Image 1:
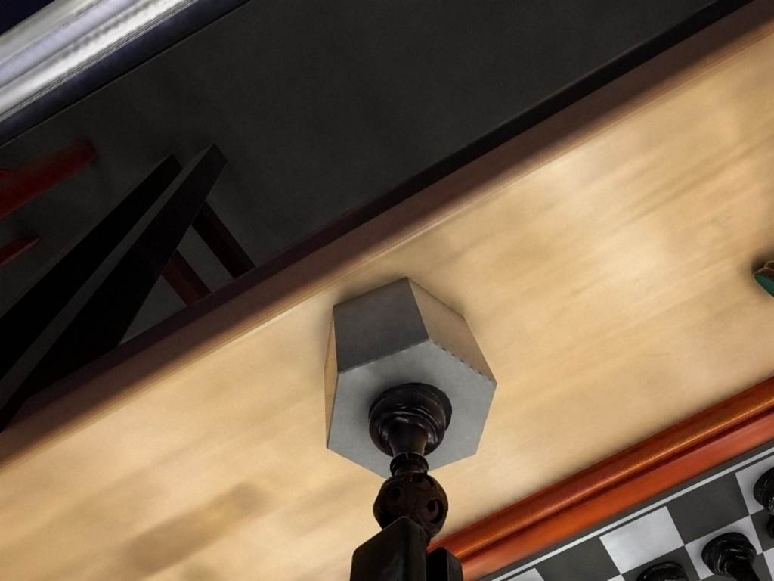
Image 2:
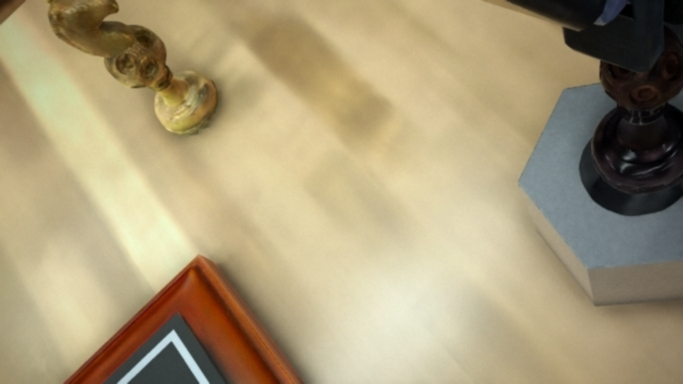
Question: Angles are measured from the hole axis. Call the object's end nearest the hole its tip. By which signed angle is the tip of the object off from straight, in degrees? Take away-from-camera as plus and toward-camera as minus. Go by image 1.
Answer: +2°

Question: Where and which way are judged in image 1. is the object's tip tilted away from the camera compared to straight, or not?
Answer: yes

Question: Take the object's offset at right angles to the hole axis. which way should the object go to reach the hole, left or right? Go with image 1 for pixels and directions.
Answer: right

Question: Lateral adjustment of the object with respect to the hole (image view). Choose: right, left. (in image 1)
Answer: Right

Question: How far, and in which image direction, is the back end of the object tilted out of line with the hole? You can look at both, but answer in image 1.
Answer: 7° to the left

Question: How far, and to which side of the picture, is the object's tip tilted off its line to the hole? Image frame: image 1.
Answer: 7° to the right

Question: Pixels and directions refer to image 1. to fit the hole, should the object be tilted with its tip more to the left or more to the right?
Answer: left

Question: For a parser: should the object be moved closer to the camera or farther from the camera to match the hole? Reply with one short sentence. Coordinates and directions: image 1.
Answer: It should be moved farther from the camera.
